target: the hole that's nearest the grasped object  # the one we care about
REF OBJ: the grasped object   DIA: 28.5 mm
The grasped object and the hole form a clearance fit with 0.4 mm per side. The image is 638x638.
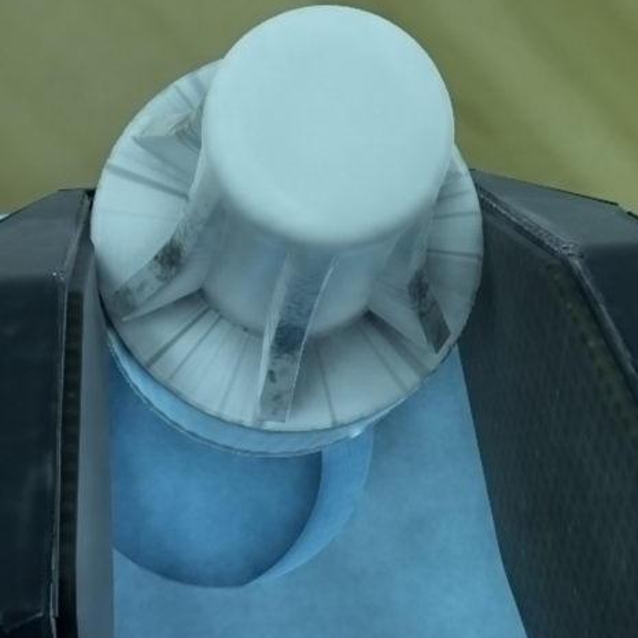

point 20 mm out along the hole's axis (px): (272, 374)
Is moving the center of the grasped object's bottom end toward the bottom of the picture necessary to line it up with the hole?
yes
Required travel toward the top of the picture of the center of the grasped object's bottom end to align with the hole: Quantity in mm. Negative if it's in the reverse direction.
-9.1
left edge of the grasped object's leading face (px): (97, 278)
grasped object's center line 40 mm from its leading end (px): (326, 133)
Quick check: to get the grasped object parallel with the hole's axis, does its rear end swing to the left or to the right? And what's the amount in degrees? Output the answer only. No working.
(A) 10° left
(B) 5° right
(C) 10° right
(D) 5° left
C
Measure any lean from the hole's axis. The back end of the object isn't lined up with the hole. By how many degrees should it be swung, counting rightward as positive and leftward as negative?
+10°
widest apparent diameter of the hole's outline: 326 px
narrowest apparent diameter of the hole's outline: 312 px
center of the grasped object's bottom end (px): (271, 283)
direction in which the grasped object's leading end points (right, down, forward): [-0.05, 0.19, 0.98]
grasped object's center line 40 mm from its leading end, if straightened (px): (449, 80)
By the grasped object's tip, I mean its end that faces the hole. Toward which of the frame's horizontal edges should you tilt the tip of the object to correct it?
Toward the bottom edge
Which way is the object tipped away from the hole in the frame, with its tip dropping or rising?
rising
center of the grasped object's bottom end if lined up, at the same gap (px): (253, 390)
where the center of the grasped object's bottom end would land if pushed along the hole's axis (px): (234, 325)
